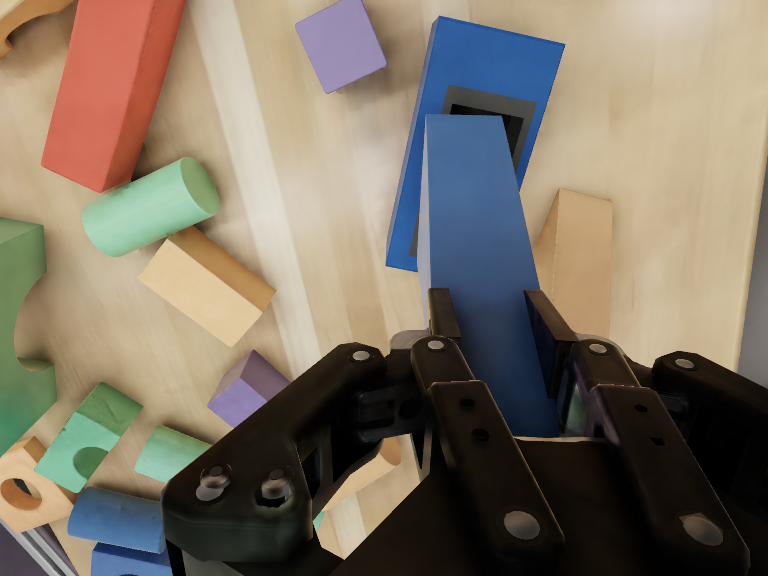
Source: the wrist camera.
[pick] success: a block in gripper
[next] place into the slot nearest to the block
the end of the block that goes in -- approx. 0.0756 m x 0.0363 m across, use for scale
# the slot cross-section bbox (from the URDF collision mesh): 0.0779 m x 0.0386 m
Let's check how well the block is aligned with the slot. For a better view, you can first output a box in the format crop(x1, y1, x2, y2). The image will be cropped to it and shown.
crop(260, 70, 670, 480)
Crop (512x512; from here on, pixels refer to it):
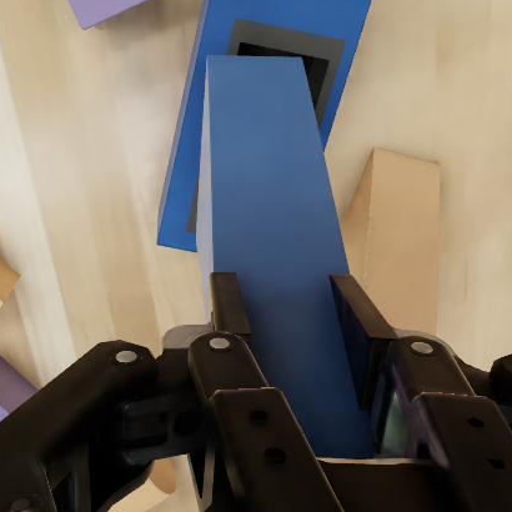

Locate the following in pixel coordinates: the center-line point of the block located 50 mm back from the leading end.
(262, 185)

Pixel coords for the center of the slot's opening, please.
(260, 142)

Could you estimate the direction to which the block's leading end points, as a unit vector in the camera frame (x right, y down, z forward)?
[0.02, -0.38, 0.92]

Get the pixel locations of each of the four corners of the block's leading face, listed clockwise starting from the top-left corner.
(206, 53), (301, 57), (280, 243), (195, 239)

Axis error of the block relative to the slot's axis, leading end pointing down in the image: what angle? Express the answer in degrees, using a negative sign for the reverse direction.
+1.2

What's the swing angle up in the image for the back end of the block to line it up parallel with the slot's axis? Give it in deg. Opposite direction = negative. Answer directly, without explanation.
-1.2

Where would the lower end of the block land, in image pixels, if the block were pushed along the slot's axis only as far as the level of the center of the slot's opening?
(239, 141)

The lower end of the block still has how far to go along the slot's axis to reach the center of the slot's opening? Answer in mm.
Can't tell exactly when looking along the axis: probably 9 to 38 mm. A side view would settle it.

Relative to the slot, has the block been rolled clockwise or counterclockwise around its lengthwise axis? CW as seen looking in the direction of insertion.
Counterclockwise

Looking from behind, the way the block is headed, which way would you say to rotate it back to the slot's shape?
Clockwise.

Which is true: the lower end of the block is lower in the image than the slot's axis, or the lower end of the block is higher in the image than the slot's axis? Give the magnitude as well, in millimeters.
Higher, 0.5 mm

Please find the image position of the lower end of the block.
(245, 153)
